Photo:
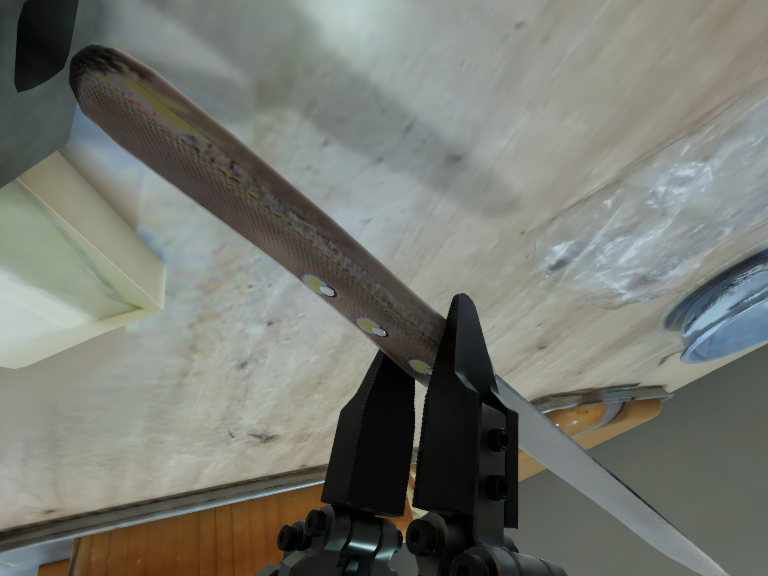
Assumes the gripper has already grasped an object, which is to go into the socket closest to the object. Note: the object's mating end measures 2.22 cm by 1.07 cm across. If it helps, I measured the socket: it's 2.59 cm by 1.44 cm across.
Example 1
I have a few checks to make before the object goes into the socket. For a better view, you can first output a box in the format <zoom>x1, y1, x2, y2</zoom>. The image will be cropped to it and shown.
<zoom>0, 0, 400, 400</zoom>
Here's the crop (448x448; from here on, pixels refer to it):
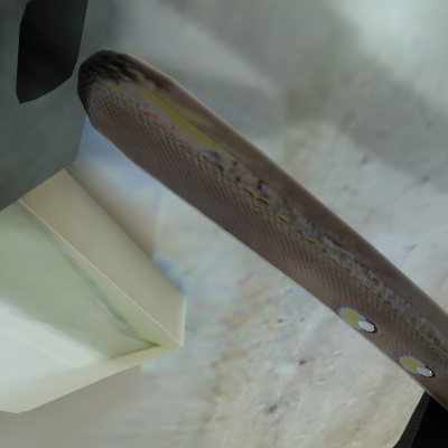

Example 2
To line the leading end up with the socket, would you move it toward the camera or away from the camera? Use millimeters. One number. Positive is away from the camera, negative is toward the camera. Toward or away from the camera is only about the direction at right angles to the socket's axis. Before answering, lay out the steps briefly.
Leading end at [90, 74], socket at [51, 45]
Gap along the axis ≈ 5.4 mm
Pushed straight in, it lands at [62, 50]
Its miss has a component of 11.3 px away from the camera
Scale that way ≈ 2.98 px/mm
Offset = 11.3 / 2.98 = 3.8 mm
Final answer: -3.8

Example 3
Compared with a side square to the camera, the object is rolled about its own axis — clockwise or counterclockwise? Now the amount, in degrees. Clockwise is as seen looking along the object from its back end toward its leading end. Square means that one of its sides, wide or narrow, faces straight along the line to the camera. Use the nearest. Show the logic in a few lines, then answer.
Across its leading end, its midline runs from [75, 84] to [105, 64]
Square to the camera, that would run from [77, 89] to [104, 58]
So it's rolled about 31° clockwise
Final answer: clockwise, 31 degrees

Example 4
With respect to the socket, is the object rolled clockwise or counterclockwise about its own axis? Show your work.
Across its leading end, its midline runs from [75, 84] to [105, 64]
Matched to the socket, that would run from [75, 83] to [105, 66]
So it's rolled about 8° counterclockwise
Final answer: counterclockwise

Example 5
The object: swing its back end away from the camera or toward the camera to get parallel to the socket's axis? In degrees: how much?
0 degrees

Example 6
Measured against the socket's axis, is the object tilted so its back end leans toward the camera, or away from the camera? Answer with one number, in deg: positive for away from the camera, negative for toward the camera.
0

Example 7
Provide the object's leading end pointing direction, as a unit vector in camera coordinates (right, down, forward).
[-0.71, -0.59, -0.37]

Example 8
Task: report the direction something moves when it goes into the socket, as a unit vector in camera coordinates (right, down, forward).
[-0.71, -0.61, -0.36]

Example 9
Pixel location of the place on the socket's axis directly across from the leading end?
[81, 69]
